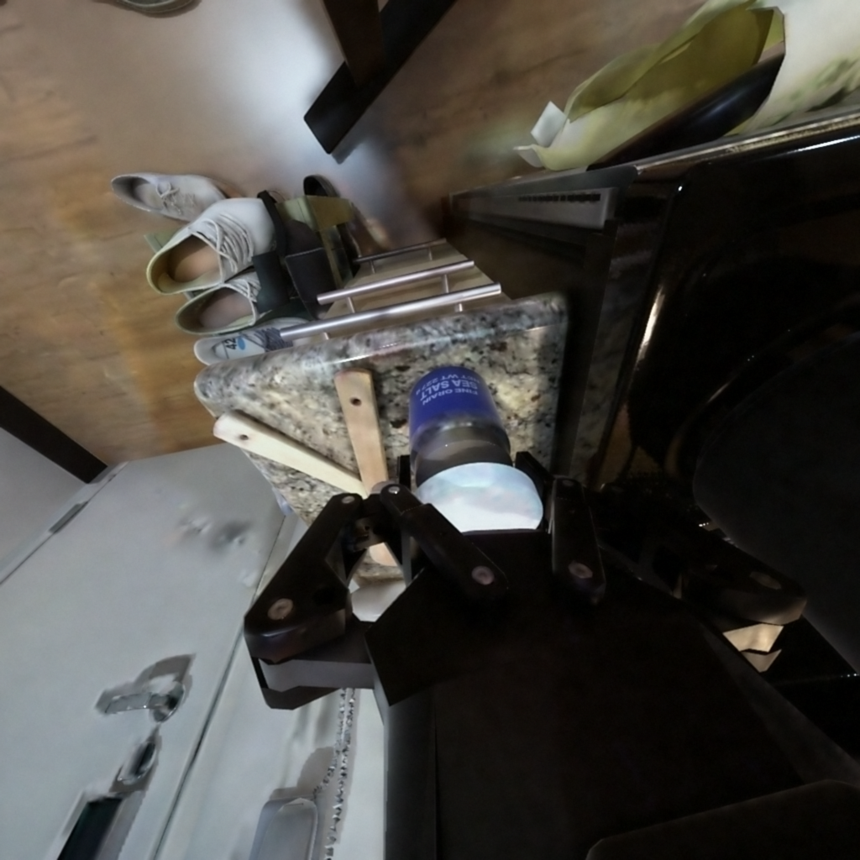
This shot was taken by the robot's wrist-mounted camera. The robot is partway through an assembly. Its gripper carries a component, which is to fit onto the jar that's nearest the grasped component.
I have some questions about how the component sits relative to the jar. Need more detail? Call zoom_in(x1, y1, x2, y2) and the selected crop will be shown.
zoom_in(360, 390, 560, 590)
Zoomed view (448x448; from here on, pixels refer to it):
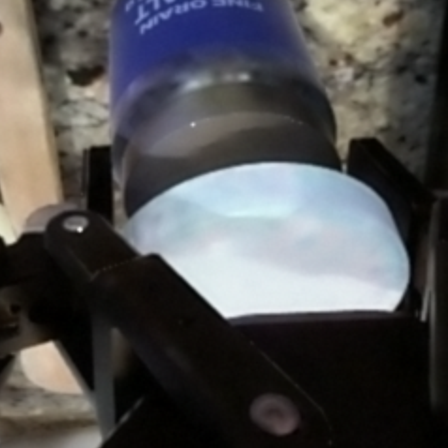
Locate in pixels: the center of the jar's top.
(233, 196)
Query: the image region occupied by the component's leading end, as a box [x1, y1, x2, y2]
[108, 162, 392, 333]
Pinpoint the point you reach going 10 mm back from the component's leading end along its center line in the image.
(258, 298)
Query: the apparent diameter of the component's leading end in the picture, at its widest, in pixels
289
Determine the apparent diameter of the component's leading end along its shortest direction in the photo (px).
166
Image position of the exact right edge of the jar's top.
(345, 173)
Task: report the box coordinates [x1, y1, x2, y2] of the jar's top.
[123, 113, 344, 263]
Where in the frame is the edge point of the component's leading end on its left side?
(112, 286)
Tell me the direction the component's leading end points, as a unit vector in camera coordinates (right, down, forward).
[-0.07, -0.64, 0.76]
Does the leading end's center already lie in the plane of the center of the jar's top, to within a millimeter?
No
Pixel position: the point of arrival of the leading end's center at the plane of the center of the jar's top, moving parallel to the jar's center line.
(233, 186)
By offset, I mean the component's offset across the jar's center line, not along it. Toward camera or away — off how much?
3.8 mm toward the camera.
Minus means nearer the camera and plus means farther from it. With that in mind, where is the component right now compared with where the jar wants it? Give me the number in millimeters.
-3.8 mm
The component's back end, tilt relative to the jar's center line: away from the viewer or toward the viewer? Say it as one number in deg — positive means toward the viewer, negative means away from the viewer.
-1
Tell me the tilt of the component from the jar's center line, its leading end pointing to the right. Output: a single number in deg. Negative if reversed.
0
